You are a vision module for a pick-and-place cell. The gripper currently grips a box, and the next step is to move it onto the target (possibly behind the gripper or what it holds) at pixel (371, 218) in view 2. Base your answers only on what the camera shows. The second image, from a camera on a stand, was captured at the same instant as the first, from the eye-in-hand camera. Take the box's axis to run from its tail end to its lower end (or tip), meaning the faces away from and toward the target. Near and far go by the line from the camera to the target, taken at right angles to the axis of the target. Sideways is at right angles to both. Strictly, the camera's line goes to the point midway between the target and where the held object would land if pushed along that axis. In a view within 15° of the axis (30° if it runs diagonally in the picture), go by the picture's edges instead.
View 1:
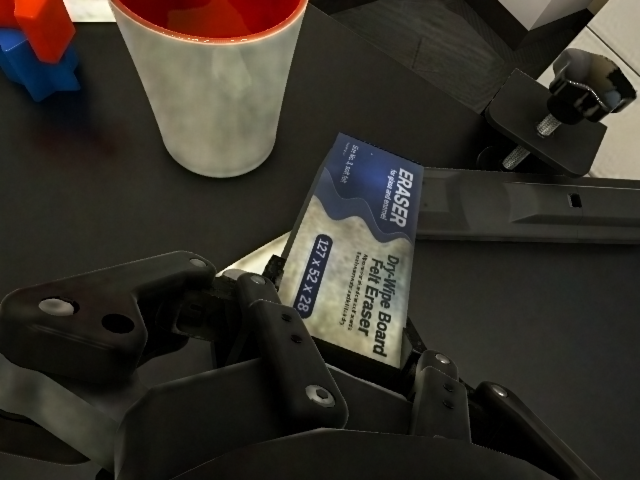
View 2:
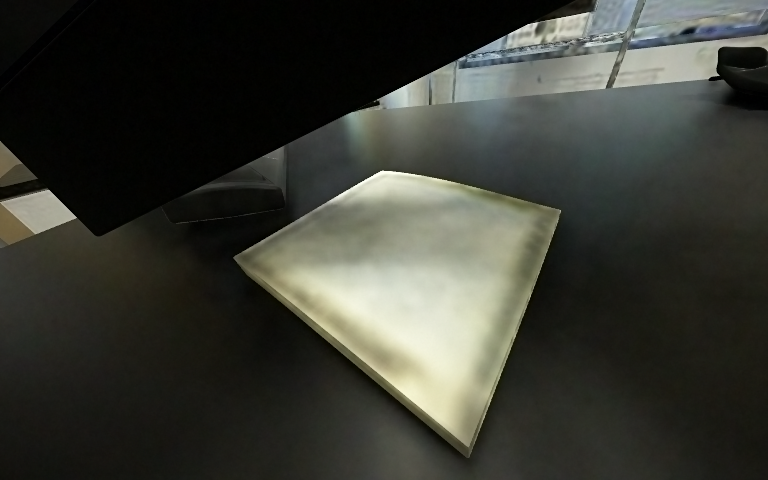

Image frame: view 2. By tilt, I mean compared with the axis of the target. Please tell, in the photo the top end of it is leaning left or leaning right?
left
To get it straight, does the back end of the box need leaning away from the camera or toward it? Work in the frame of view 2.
Toward the camera
